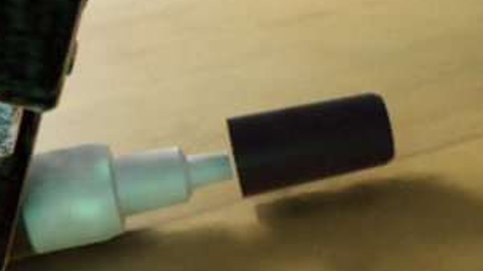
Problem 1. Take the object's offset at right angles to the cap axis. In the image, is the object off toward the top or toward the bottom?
Bottom
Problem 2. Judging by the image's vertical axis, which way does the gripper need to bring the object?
Up
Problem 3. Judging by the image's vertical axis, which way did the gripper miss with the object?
Down
